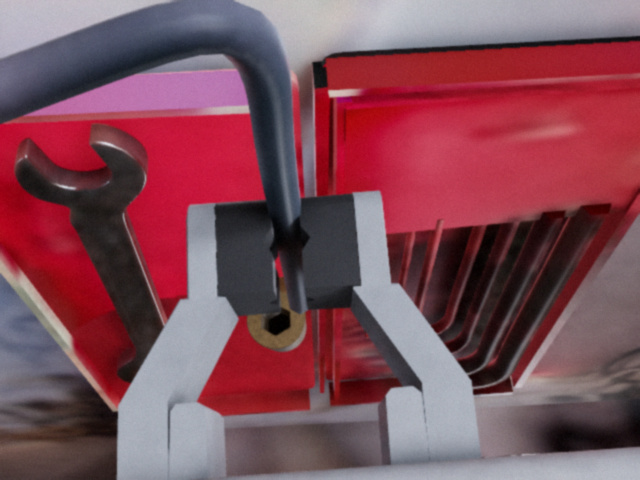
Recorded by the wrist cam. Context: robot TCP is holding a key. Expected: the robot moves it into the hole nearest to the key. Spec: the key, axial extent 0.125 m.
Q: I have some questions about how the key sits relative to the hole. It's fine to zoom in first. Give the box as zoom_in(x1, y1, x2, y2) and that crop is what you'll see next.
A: zoom_in(240, 260, 380, 400)
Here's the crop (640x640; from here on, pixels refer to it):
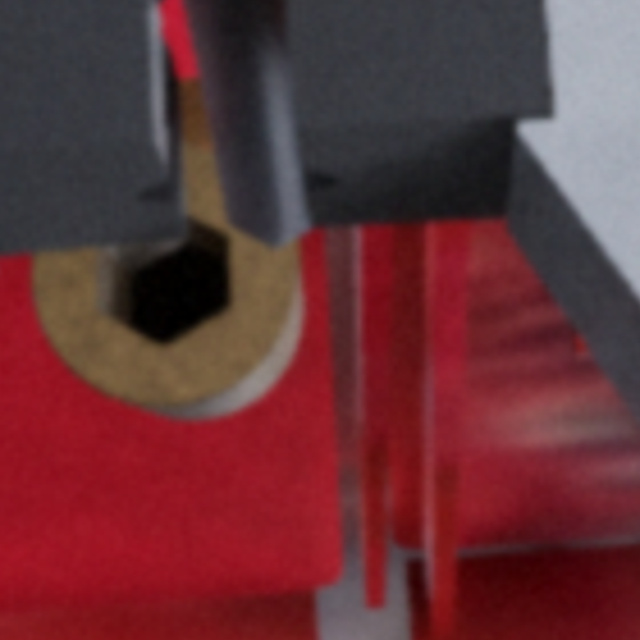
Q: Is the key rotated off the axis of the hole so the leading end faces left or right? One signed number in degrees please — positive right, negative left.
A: 1
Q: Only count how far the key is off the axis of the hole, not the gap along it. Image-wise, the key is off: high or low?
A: High
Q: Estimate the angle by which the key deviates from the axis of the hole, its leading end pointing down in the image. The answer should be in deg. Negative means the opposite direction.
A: 10
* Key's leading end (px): [275, 196]
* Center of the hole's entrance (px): [163, 273]
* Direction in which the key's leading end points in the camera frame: [0.02, 0.33, 0.94]
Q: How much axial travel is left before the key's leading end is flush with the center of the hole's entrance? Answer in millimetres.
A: Hard to tell from nearly end-on: roughly 21 to 44 mm. A look from the side would help.
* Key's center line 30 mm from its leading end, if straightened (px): [263, 143]
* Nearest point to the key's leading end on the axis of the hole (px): [134, 239]
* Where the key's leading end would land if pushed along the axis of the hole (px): [284, 236]
